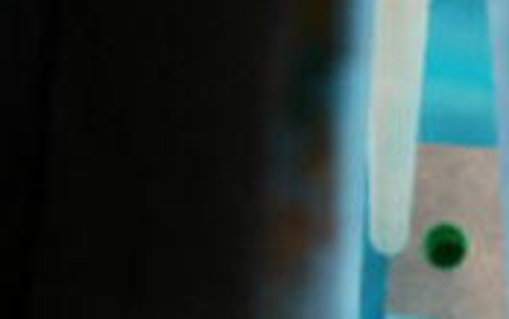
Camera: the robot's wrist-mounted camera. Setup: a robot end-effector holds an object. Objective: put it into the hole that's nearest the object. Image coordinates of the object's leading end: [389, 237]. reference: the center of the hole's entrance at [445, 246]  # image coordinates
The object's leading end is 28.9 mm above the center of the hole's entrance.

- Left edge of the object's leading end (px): [370, 237]
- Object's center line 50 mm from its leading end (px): [392, 150]
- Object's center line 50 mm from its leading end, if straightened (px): [360, 158]
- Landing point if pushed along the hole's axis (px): [400, 269]
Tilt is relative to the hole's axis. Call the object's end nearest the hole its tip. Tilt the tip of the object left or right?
Right
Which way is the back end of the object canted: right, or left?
It's canted right.
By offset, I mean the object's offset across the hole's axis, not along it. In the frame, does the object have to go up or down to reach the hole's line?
It has to go up in the frame.
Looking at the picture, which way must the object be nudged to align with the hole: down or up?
Up
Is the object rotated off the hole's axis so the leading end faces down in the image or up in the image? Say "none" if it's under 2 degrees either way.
none
